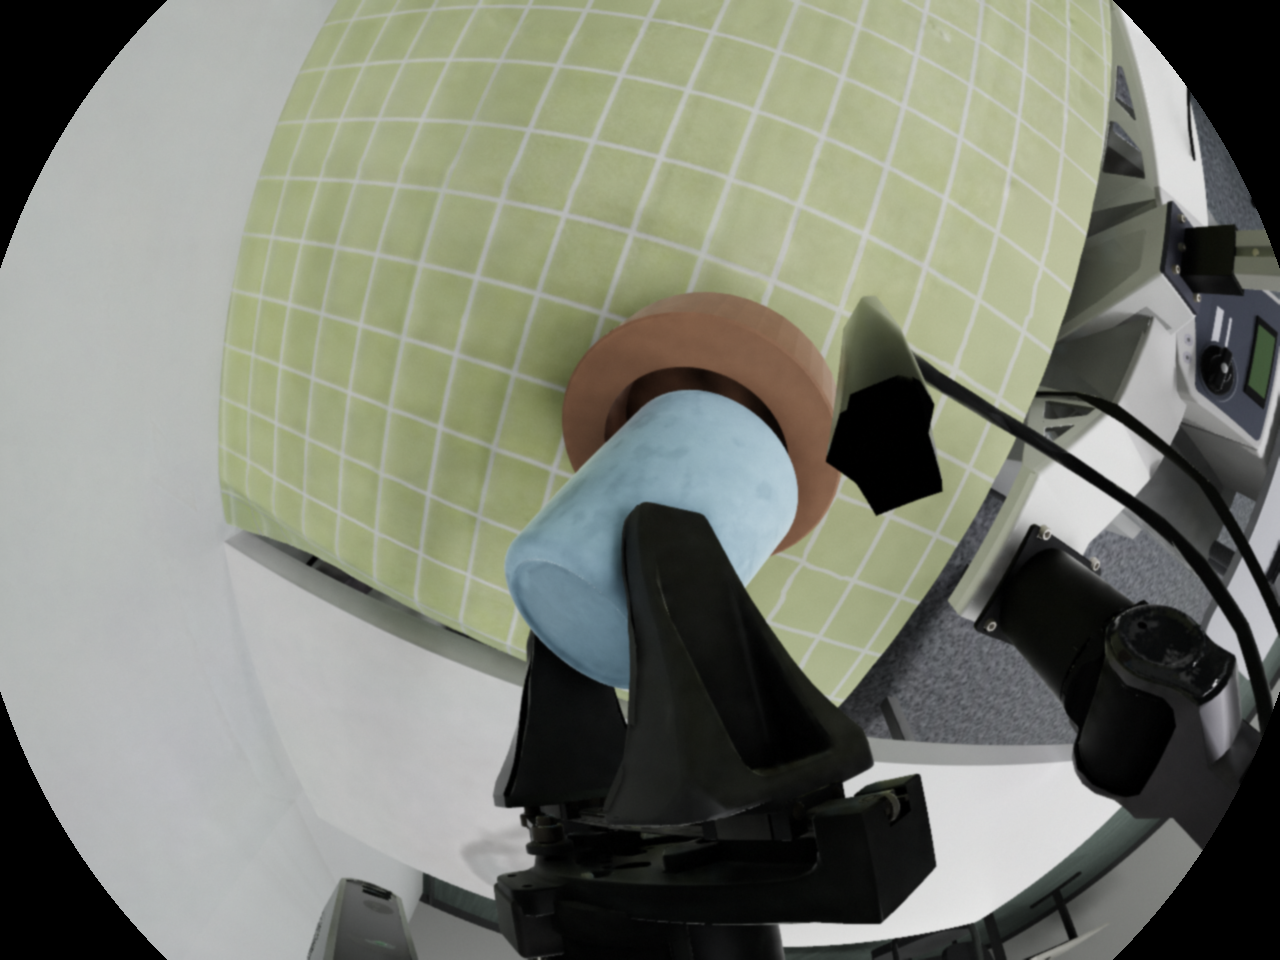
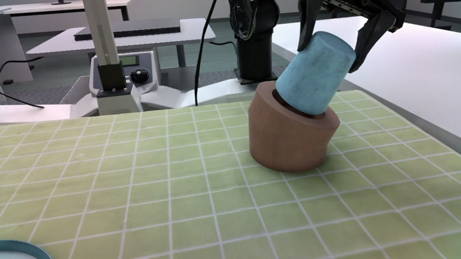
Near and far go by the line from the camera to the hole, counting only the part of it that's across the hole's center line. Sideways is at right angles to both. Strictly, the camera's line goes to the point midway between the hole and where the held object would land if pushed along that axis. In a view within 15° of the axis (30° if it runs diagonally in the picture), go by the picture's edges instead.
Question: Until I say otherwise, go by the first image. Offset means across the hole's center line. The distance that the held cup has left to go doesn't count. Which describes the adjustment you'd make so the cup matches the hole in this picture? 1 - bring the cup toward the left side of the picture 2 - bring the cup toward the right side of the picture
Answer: 1
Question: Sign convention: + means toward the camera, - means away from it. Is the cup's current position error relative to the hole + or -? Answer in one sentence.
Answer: The error is -.
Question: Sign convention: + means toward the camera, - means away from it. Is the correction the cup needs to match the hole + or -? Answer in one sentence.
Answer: The correction is +.
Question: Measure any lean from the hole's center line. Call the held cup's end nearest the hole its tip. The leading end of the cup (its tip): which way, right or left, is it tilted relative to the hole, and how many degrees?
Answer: Right, 11°
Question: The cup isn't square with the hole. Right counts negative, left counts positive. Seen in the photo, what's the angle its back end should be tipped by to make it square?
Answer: -11°
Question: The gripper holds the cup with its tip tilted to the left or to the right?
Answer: The tip is tilted to the right.
